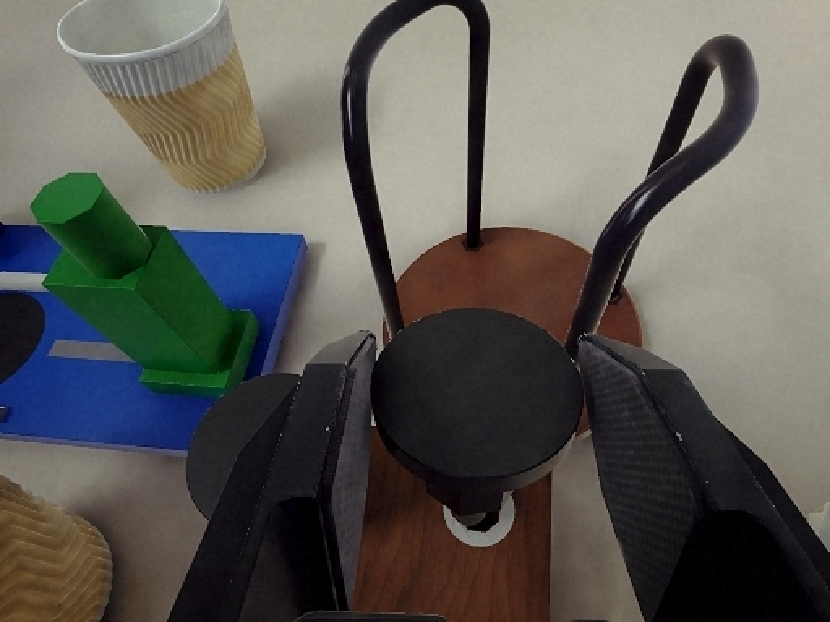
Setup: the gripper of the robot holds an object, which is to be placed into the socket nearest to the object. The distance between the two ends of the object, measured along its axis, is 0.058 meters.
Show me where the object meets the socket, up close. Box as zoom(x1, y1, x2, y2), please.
zoom(370, 450, 540, 620)
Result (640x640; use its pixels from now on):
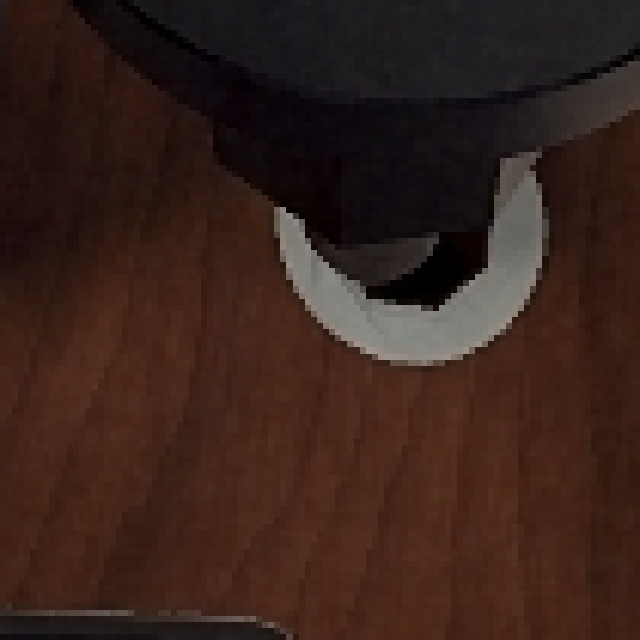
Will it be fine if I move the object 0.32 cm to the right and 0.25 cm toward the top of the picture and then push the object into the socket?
No. Swing the object's top 2 degrees to the left and 13 degrees toward the bottom of the picture, pivoting on its lower end. Then make that move, and guide it straight in.
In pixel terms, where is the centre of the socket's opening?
(410, 218)
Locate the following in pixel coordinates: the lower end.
(369, 235)
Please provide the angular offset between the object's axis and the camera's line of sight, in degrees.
24 degrees
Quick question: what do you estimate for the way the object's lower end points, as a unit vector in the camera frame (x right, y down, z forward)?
[0.05, 0.71, 0.70]
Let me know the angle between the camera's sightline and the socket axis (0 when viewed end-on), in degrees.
11 degrees
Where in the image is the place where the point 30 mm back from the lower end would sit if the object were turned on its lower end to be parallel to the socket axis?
(368, 130)
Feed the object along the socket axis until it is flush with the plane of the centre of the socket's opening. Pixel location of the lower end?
(369, 253)
